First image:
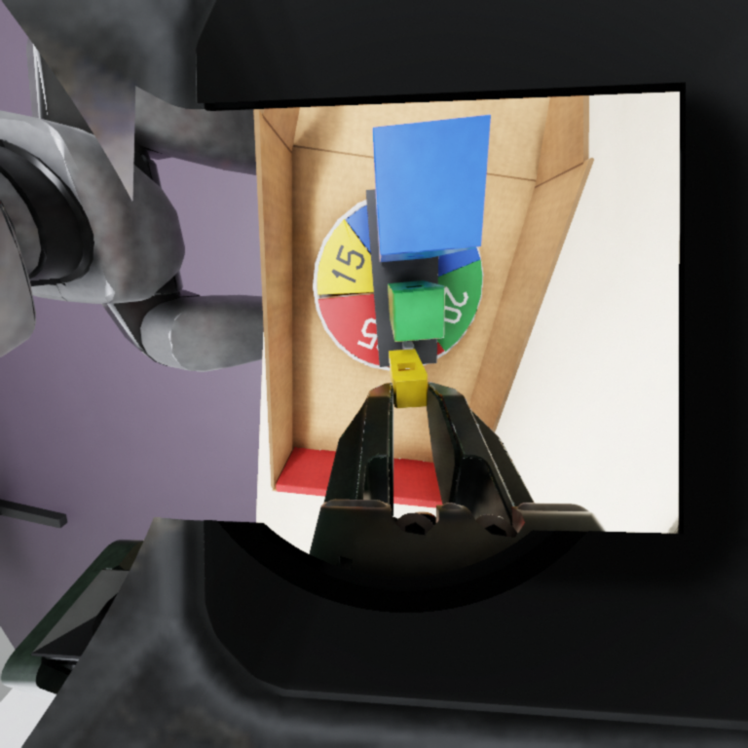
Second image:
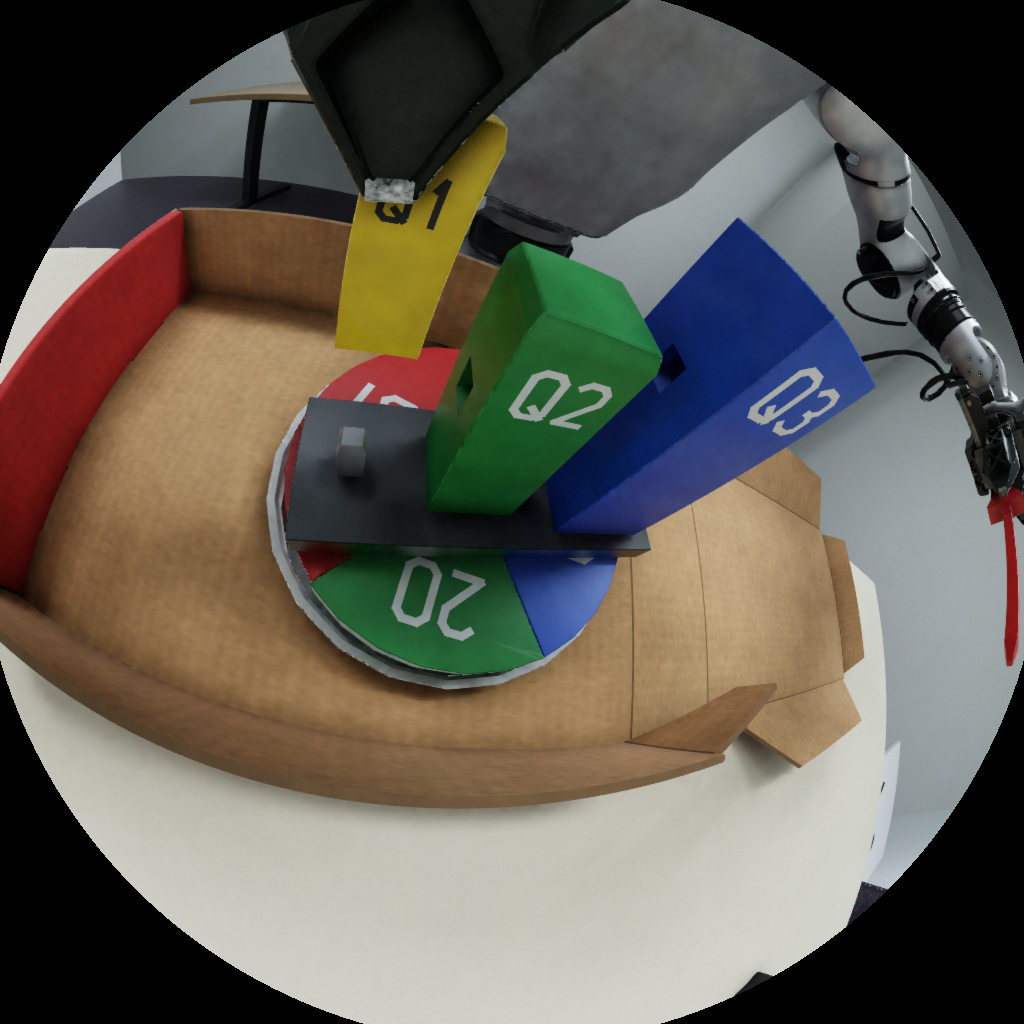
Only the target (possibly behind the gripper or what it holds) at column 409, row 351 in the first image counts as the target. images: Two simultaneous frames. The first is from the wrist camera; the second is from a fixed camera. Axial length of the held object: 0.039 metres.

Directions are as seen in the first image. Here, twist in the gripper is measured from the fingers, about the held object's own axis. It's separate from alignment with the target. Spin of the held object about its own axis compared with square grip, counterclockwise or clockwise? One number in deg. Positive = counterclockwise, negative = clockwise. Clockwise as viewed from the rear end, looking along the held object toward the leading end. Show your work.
Across its leading end, its midline runs from (389,363) to (415,361)
Square in the fingers, that would run from (389,362) to (415,361)
So it's rolled about 2° counterclockwise
Final answer: 2
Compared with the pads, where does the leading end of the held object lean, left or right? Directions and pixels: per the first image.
Left
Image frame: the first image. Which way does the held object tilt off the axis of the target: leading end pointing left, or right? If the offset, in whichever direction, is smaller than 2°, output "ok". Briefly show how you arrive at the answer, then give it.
Leading end at (402,362)
30 mm back along its center line: (408,385)
If it were straight, that would be at (408,385)
The difference has a component of 0.7 px right
At about 2.34 px/mm, that's 0.7 / 2.34 = 0.3 mm
Its rear end leans asin(0.3 / 30) = 1° that way, so its leading end points left
Final answer: ok
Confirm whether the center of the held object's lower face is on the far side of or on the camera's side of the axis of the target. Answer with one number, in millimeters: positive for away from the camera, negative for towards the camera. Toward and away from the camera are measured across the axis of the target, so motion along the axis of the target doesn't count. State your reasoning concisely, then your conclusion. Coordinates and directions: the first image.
The first image: leading end at (402,362), target at (409,351)
The second image: leading end at (381,327), target at (353,436)
Let g be the gap along the axis, d the offset away from the first image's camera, and s the offset to the right in the first image
s ≈ -5.7 mm
In the first image it looks 4.1 mm out along the axis: 0.32 g + 0.95 d + 0.05 s = 4.1
In the second image it looks 19.4 mm out along the axis: 0.56 g - 0.17 d - 0.81 s = 19.4
Solving: g = 25.2 mm, d = -3.9 mm
Final answer: -3.9
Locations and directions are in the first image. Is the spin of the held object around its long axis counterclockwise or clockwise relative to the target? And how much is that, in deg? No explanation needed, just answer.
0°
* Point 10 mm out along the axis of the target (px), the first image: (411,356)
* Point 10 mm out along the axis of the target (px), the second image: (355,407)
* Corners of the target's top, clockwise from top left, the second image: (341,424), (367,426), (364,448), (338,446)
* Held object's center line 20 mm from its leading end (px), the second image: (408,226)
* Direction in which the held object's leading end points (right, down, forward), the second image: [-0.41, 0.38, 0.83]
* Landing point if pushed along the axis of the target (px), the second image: (366,413)
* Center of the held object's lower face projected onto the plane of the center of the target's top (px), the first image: (399,348)
